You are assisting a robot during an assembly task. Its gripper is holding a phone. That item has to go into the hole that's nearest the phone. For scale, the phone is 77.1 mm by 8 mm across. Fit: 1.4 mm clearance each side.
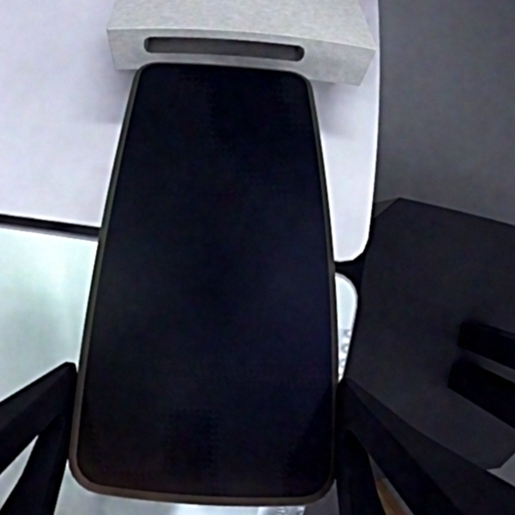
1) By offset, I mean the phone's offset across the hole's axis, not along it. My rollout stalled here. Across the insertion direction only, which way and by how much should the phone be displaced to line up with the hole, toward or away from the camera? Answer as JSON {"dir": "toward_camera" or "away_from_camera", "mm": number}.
{"dir": "away_from_camera", "mm": 7.4}

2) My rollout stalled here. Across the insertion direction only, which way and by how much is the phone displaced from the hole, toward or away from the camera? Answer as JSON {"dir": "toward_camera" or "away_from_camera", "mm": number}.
{"dir": "toward_camera", "mm": 7.4}

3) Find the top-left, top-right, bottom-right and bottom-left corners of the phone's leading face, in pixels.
x=147, y=60, x=300, y=70, x=297, y=81, x=148, y=71

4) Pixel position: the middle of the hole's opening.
x=224, y=47

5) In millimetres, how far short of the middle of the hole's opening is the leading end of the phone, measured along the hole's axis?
24.4 mm

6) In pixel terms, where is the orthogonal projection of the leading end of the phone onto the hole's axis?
x=224, y=80

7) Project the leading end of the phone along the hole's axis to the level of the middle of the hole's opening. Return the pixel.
x=223, y=35

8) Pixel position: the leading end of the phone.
x=224, y=68

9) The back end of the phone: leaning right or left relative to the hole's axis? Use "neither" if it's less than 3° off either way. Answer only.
neither

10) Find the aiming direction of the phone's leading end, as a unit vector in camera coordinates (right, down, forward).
[0.07, -0.91, 0.40]

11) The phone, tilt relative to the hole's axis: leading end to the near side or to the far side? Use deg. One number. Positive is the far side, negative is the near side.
3

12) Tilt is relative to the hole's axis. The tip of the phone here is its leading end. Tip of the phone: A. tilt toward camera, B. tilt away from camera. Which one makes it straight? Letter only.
A

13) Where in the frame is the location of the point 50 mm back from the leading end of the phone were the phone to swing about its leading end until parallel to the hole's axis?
x=223, y=159
